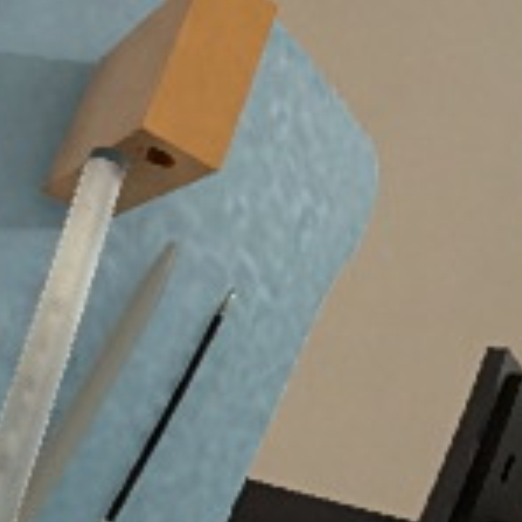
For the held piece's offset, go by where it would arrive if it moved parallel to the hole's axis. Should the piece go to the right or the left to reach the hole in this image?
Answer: The right
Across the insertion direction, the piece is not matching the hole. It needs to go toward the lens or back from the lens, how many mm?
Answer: Back from the lens, 6 mm.
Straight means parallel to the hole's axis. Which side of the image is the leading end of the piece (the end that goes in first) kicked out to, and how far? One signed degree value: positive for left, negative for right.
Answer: 5°
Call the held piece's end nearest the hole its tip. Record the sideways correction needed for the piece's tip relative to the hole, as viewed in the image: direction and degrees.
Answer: Right, 5°
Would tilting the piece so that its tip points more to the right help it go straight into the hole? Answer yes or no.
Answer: yes
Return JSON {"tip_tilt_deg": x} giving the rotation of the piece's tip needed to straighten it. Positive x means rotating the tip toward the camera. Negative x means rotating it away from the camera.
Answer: {"tip_tilt_deg": 13}
